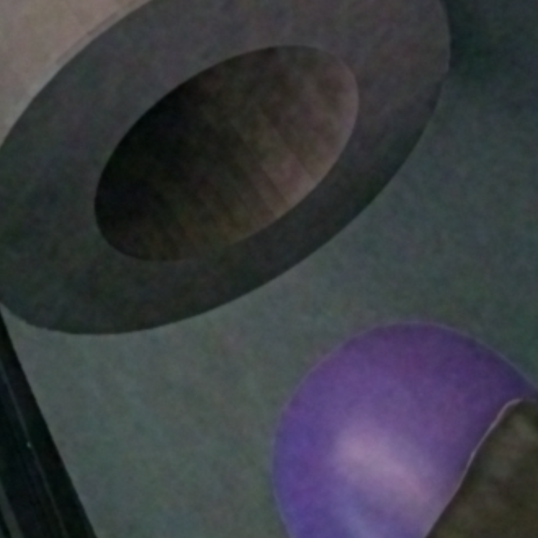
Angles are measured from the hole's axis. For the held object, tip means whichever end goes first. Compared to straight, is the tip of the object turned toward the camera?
Yes
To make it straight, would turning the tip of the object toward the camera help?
No
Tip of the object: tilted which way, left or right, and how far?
9.7° to the left
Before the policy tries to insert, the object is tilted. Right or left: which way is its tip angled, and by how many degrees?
Left, 9.7 degrees
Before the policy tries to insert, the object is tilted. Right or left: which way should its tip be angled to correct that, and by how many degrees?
Right, 9.7 degrees
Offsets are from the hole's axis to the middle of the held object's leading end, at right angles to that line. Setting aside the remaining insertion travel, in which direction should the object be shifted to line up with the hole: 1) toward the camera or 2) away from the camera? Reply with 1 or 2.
1
